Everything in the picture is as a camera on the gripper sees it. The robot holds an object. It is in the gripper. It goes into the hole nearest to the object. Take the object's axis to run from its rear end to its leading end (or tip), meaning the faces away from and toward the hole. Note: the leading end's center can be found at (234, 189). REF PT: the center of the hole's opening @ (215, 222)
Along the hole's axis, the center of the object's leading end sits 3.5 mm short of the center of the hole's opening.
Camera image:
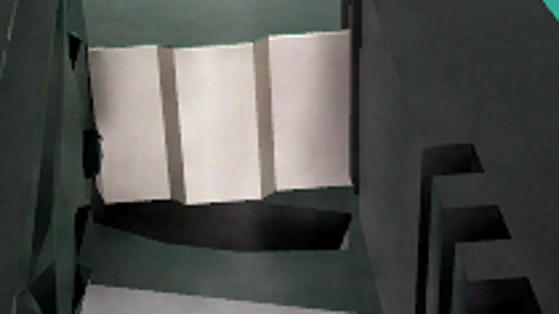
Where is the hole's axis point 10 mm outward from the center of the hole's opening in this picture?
(247, 105)
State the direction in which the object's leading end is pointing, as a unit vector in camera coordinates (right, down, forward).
[0.06, 0.91, 0.40]
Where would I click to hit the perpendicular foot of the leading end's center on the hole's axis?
(225, 184)
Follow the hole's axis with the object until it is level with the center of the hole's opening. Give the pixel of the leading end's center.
(224, 227)
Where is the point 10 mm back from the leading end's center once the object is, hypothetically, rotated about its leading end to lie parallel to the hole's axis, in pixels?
(270, 65)
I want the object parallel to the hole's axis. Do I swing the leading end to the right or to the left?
Left
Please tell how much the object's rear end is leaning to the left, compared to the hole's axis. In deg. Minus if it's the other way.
17
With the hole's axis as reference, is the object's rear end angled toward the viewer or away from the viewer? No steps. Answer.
Away
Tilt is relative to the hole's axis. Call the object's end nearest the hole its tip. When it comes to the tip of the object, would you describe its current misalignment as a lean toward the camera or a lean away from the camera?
Toward
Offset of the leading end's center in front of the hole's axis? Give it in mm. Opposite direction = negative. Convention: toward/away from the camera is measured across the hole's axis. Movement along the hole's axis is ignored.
0
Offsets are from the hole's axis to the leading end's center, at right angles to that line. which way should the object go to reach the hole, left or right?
left
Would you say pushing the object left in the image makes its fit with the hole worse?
No
